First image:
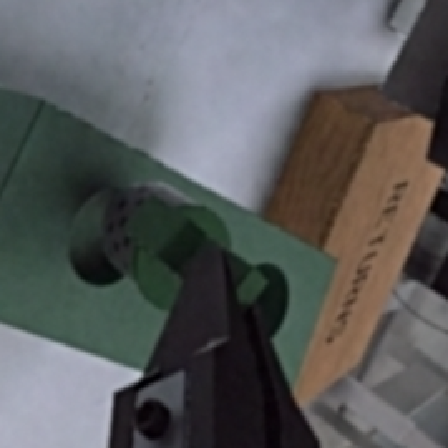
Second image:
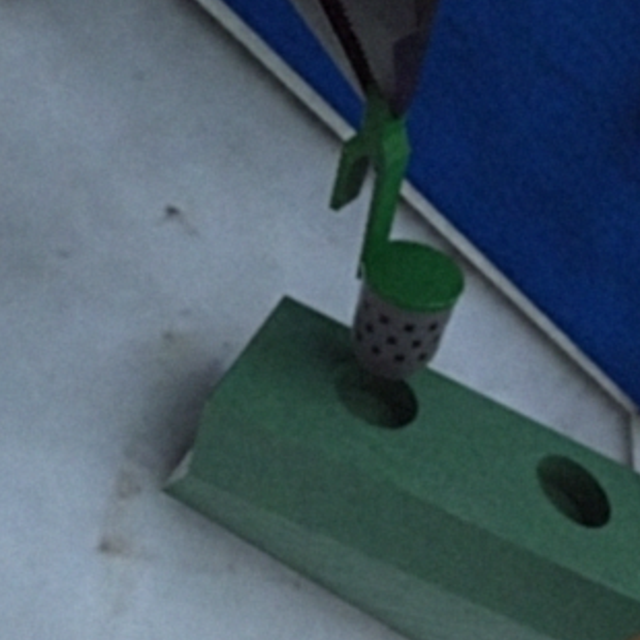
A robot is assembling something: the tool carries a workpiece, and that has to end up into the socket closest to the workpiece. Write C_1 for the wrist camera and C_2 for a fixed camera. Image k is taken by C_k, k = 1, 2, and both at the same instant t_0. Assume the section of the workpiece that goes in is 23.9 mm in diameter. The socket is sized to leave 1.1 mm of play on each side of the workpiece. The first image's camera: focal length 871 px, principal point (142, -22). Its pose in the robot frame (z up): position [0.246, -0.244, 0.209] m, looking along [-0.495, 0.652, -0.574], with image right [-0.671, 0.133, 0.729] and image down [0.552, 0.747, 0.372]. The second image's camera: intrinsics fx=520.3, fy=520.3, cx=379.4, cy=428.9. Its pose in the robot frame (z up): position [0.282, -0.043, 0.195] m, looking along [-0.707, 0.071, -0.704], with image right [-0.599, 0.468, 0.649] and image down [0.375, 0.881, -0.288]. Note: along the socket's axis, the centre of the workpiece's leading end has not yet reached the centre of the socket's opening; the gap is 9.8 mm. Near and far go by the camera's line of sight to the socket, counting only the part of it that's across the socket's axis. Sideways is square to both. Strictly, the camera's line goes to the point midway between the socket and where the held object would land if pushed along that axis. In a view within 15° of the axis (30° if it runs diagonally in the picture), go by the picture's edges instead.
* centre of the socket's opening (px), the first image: (109, 237)
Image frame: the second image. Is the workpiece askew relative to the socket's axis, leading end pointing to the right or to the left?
right
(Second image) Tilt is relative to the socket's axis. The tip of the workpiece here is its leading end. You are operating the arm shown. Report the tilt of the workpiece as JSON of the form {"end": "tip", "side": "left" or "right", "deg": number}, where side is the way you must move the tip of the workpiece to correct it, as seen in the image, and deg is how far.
{"end": "tip", "side": "left", "deg": 9}
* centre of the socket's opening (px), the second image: (376, 393)
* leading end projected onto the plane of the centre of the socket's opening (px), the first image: (115, 212)
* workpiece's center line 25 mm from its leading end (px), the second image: (412, 279)
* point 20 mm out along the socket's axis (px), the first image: (155, 258)
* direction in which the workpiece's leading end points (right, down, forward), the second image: [-0.19, 0.60, 0.78]
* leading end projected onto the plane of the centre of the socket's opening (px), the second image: (376, 377)
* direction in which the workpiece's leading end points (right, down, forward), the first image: [-0.41, -0.06, 0.91]
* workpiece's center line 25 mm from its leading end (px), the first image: (180, 255)
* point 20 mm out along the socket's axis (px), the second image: (407, 340)
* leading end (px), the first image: (136, 221)
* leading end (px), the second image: (390, 352)
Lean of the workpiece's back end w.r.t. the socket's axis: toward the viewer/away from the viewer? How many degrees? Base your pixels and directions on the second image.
9 deg toward
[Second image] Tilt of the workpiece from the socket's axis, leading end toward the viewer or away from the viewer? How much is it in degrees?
9 deg away
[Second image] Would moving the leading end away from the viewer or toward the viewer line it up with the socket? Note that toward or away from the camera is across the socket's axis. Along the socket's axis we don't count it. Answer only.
toward
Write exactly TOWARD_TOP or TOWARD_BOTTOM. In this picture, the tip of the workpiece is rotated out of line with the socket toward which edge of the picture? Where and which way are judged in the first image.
TOWARD_TOP
